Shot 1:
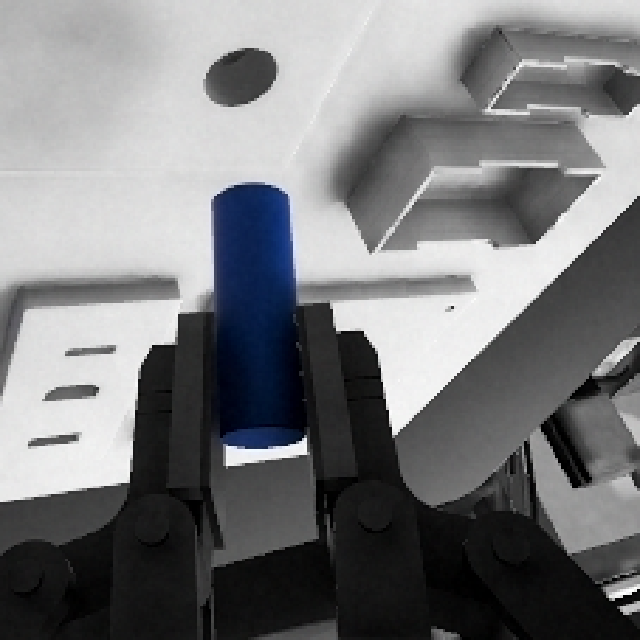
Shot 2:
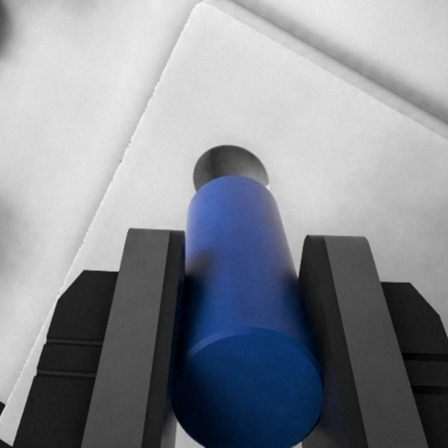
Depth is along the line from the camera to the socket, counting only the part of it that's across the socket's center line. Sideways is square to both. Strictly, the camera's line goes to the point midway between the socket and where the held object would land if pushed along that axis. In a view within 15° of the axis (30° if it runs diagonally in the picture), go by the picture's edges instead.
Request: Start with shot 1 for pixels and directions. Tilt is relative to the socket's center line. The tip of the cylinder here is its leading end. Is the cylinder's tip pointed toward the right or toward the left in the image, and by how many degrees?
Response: Toward the right, 16°
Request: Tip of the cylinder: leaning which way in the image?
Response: Right
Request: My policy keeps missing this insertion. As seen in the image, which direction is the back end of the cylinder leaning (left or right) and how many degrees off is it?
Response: Left, 16 degrees
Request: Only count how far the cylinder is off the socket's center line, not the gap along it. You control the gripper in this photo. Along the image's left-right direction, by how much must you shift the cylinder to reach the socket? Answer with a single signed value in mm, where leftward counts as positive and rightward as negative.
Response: -8.0 mm
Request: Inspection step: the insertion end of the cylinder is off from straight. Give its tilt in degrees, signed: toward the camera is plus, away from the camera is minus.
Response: 3°
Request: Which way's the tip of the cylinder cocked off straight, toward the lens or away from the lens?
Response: Toward
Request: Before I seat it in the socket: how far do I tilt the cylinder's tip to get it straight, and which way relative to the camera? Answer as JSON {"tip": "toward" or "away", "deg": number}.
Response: {"tip": "away", "deg": 3}
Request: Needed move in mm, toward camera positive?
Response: 5.0 mm
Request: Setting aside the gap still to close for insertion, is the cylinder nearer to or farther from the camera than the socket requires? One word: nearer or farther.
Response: farther
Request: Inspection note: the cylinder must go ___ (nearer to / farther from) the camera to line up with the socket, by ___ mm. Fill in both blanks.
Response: Nearer to, 5.0 mm
